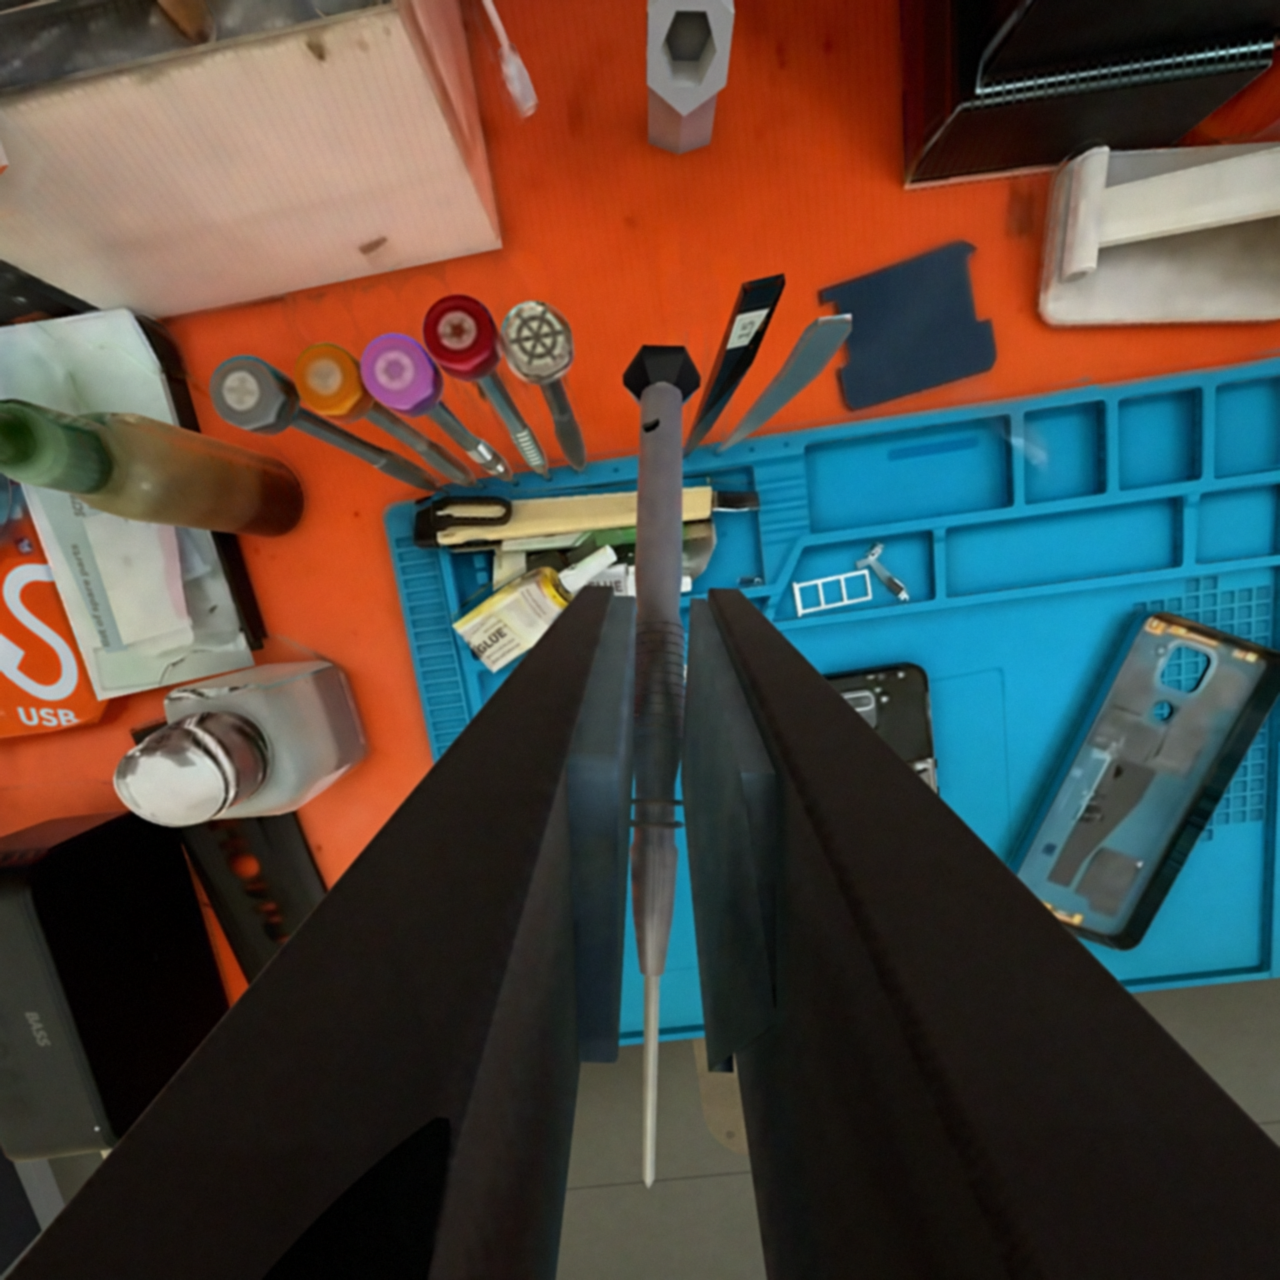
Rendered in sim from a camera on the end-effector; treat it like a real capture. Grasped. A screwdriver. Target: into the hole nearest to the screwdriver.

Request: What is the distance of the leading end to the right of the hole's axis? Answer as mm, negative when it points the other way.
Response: -7
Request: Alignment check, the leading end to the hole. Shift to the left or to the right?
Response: Right
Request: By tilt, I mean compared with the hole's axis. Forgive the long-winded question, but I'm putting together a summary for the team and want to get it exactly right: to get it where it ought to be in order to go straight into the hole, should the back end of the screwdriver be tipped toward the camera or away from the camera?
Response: Toward
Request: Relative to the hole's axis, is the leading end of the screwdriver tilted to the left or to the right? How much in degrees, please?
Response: 0°
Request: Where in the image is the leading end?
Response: [661, 371]
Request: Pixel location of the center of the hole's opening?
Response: [688, 50]
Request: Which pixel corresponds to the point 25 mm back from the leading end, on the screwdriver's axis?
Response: [660, 477]
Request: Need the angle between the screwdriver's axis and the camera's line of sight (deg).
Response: 43
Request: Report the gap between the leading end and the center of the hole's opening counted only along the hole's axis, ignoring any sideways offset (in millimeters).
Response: 145
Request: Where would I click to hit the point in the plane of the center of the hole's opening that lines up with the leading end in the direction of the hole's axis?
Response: [666, 52]
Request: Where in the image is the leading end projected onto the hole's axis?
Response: [696, 370]
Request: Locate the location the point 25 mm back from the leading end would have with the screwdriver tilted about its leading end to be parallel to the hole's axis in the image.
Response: [660, 469]
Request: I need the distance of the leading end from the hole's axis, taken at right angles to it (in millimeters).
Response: 7
